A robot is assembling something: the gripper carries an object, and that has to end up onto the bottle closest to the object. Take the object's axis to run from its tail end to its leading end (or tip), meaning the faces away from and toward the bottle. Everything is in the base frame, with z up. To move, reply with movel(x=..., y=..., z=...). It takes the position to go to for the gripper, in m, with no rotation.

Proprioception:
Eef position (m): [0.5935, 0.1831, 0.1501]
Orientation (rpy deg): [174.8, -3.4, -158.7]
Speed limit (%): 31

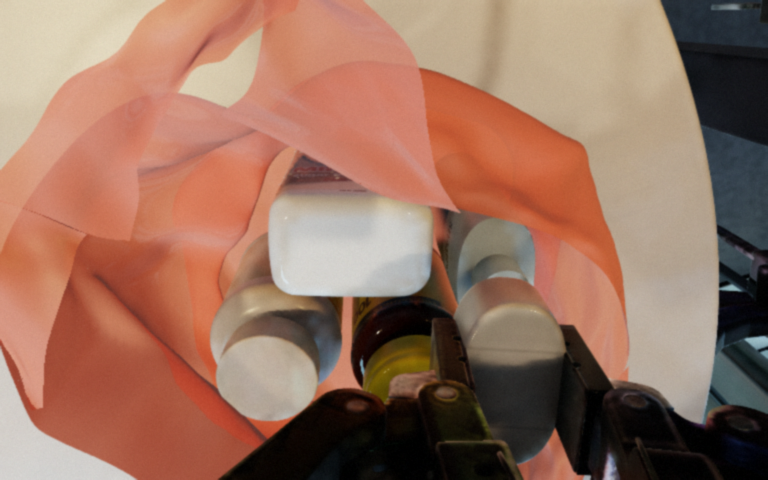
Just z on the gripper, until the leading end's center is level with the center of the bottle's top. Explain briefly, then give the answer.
Now at [0.5935, 0.1831, 0.1501]
Move by [0.0000, 0.0000, -0.0343]
x: 0.5935 + 0.0000 = 0.5935
y: 0.1831 + 0.0000 = 0.1831
z: 0.1501 - 0.0343 = 0.1158
=> movel(x=0.5935, y=0.1831, z=0.1158)
